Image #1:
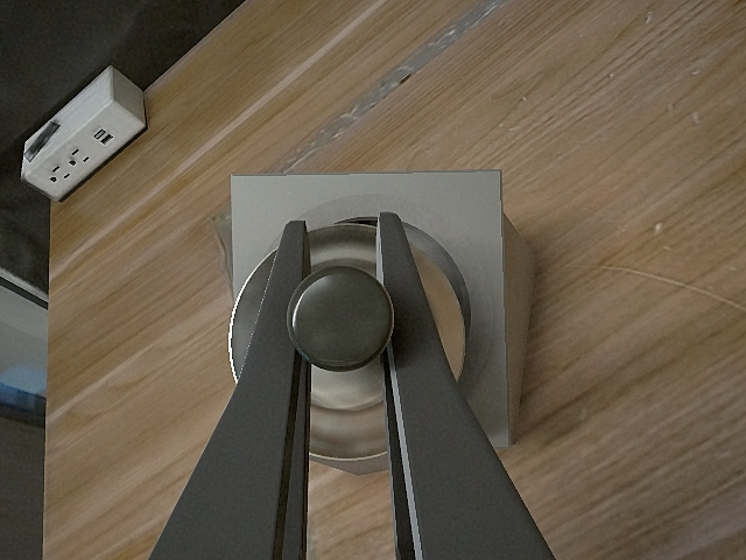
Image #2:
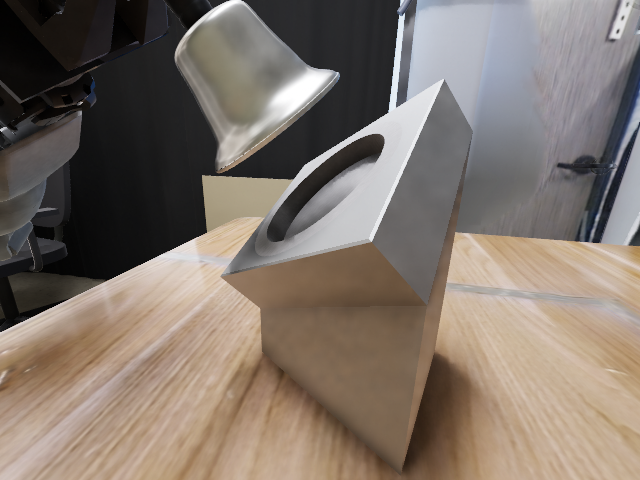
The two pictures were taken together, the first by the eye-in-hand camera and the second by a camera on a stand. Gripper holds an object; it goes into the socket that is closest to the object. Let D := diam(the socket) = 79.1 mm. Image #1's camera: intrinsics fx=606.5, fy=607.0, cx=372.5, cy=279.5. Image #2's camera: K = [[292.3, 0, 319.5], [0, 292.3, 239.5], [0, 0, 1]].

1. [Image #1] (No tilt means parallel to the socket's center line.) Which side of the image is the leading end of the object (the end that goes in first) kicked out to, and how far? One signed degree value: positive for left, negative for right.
-1.6°

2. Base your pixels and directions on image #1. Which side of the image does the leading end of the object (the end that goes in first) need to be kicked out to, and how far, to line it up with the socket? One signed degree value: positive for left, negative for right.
1.6°

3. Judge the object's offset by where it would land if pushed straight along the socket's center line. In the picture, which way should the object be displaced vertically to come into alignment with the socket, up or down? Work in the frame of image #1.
Up

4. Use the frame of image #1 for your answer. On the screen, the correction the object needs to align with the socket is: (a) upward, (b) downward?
(a) upward

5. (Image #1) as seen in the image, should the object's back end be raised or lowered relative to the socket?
it should be lowered.

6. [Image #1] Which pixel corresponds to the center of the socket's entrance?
[371, 316]

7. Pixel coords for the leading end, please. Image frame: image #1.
[347, 339]

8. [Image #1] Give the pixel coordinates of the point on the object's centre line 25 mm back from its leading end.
[346, 337]

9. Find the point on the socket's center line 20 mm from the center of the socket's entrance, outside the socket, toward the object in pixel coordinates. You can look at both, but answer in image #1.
[374, 319]

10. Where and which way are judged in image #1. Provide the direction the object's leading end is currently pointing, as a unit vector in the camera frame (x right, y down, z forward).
[-0.03, 0.12, 0.99]

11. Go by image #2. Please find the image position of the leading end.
[276, 125]

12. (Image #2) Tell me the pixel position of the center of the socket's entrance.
[320, 185]

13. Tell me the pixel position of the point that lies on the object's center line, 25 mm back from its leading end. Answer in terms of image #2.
[243, 79]

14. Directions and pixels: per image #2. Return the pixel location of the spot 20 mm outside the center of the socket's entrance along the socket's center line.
[295, 156]

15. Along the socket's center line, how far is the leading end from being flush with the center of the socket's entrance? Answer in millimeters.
36 mm

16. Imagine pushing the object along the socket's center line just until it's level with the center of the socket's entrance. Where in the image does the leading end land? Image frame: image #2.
[321, 177]

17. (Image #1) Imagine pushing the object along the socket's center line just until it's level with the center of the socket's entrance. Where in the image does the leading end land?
[346, 331]
